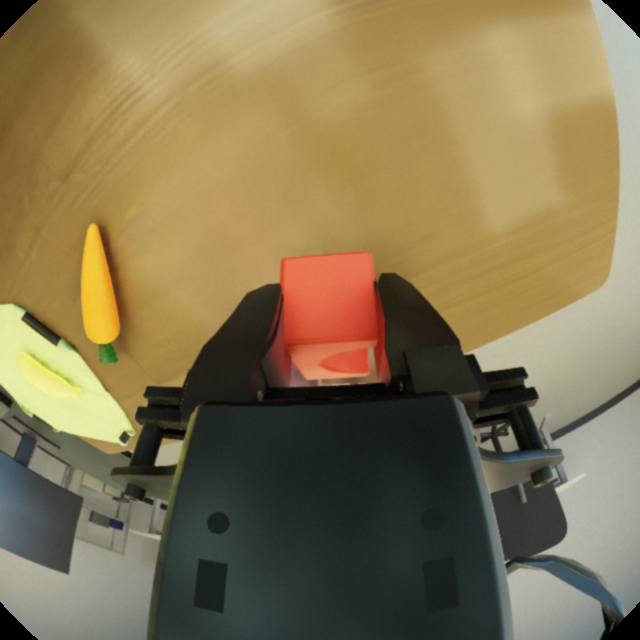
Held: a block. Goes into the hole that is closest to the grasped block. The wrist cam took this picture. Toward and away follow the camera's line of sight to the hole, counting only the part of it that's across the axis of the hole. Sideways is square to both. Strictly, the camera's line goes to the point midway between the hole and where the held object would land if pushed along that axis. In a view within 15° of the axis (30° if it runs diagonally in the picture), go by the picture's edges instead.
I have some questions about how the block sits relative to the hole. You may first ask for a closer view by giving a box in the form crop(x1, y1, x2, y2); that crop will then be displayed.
crop(210, 240, 390, 420)
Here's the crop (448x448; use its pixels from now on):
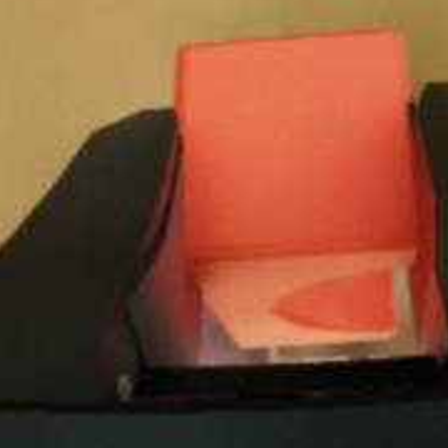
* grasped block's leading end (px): (311, 269)
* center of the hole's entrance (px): (358, 276)
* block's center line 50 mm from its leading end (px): (291, 163)
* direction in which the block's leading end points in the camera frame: [0.10, 0.36, 0.93]
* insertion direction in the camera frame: [-0.05, 0.41, 0.91]
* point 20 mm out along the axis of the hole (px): (375, 241)
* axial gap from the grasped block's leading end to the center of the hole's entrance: 7.9 mm
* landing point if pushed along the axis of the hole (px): (307, 281)
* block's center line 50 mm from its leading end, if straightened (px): (349, 146)
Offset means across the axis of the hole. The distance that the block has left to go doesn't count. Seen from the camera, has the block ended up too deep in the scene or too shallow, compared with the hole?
Too shallow
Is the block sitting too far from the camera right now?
No
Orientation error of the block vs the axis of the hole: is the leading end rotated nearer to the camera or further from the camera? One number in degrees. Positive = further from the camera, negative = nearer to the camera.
6.0
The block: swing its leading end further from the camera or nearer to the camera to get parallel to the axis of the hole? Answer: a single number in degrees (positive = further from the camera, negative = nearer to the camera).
-6.0
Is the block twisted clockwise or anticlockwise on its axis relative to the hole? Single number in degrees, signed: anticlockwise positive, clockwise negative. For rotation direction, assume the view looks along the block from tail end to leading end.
0.8
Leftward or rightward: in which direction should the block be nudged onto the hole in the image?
Rightward
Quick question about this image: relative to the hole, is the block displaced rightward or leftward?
It's displaced leftward.
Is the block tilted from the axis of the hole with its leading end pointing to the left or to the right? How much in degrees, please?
right, 6.9 degrees
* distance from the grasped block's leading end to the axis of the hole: 10.6 mm
